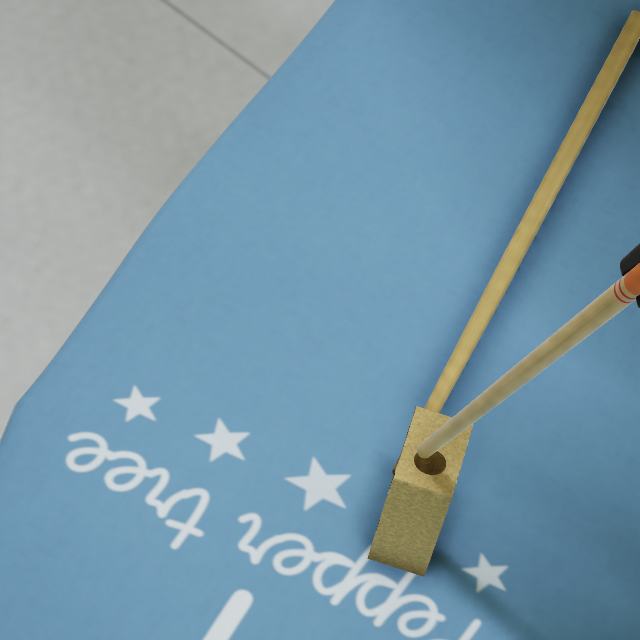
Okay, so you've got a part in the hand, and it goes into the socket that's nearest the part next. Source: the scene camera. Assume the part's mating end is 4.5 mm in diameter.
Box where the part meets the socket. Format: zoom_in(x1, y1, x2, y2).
zoom_in(320, 350, 480, 510)
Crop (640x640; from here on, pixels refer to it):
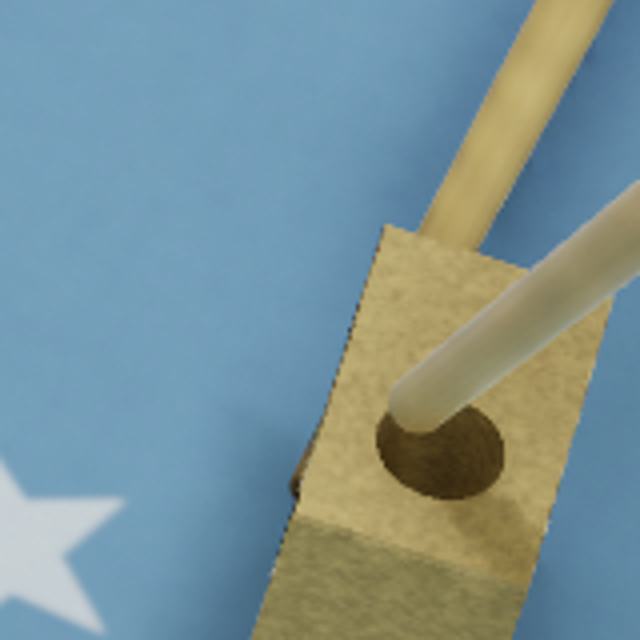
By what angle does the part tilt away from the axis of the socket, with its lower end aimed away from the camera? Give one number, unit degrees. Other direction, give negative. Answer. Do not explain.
19
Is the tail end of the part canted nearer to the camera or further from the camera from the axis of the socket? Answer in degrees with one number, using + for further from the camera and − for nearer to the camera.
-19
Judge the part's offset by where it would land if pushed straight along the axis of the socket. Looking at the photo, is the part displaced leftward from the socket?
Yes
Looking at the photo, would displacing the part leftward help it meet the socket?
No
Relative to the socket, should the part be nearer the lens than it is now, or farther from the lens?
Farther
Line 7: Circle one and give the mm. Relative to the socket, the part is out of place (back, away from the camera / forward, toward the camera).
Forward, toward the camera, 1.0 mm
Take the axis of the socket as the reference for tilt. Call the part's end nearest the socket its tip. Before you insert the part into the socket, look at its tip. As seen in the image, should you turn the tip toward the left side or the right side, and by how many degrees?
The right side, 13 degrees
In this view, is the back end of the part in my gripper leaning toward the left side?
No
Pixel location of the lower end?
x=414, y=406
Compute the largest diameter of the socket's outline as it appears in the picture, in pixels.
133 px
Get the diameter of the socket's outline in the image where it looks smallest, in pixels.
102 px
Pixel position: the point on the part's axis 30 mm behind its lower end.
x=555, y=294
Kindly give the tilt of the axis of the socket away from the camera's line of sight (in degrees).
39°
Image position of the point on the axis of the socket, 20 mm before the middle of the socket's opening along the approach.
x=500, y=270
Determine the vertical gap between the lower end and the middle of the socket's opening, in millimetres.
4.5 mm
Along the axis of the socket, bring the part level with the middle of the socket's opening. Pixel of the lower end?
x=401, y=445
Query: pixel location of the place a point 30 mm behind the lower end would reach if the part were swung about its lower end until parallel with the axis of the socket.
x=504, y=136
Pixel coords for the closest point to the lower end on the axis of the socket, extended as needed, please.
x=453, y=407
